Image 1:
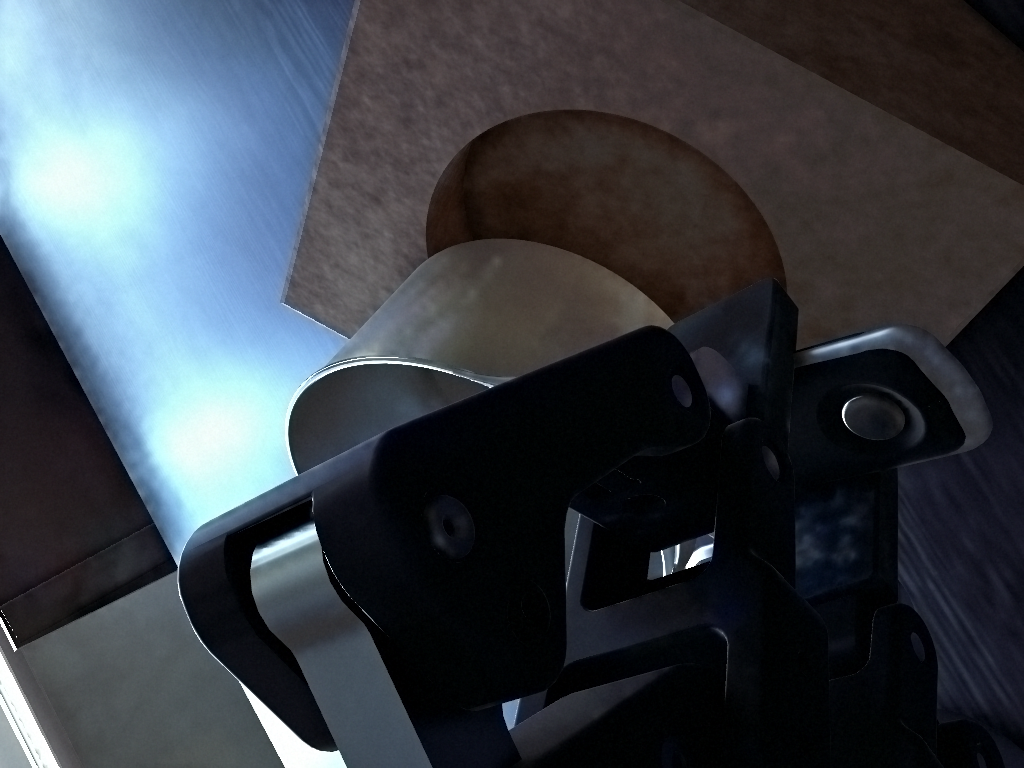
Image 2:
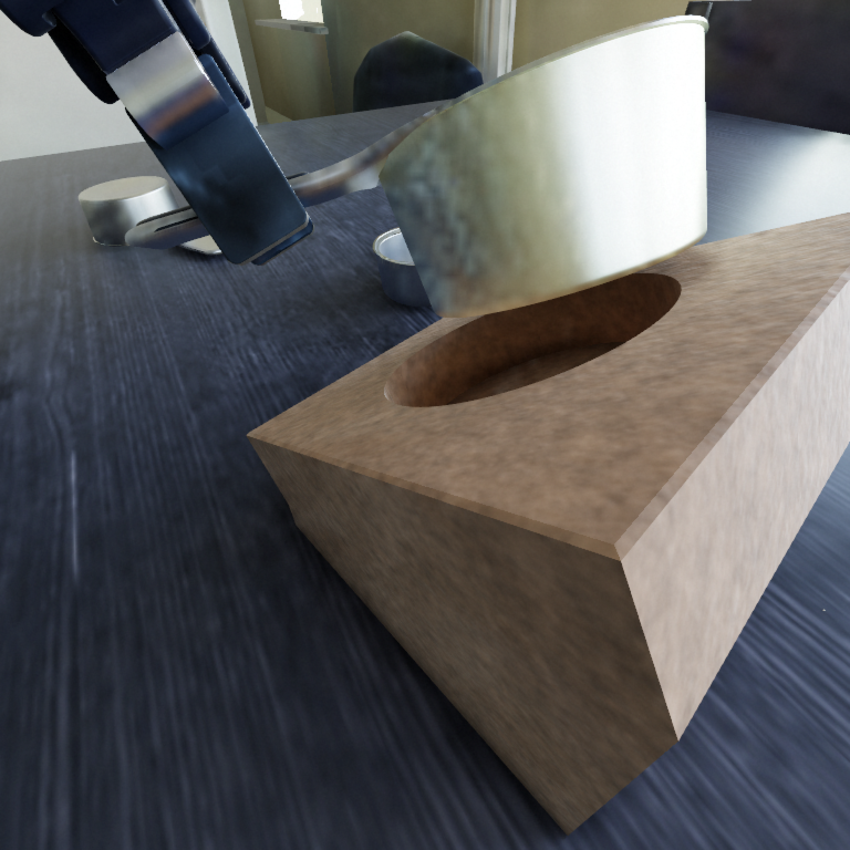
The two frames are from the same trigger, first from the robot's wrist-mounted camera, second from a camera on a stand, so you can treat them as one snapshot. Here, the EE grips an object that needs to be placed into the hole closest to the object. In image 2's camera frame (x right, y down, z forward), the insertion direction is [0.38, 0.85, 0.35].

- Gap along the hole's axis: 8 mm
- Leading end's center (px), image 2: (558, 275)
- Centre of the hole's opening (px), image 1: (597, 281)
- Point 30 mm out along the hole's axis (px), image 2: (481, 228)
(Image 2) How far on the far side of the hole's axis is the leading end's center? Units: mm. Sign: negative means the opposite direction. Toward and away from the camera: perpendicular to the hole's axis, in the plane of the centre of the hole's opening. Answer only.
18
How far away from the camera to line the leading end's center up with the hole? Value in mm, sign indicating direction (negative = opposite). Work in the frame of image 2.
-18
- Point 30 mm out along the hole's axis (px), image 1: (552, 366)
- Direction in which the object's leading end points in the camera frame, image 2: [0.31, 0.89, 0.33]
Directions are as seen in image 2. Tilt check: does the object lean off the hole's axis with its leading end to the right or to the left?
Left
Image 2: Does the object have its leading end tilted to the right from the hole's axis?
No
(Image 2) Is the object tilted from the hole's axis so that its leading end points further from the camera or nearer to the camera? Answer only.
Nearer
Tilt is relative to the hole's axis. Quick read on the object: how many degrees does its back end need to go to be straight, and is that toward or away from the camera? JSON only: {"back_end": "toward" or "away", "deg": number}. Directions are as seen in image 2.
{"back_end": "toward", "deg": 3}
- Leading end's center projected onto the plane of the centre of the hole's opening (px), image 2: (565, 300)
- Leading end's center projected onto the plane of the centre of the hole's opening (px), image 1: (560, 350)
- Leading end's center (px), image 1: (549, 371)
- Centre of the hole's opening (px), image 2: (517, 333)
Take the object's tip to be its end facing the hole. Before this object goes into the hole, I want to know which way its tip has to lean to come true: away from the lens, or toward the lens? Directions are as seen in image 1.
Away from the lens
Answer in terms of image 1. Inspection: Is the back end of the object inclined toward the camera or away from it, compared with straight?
The back end is inclined 5° away from the camera.
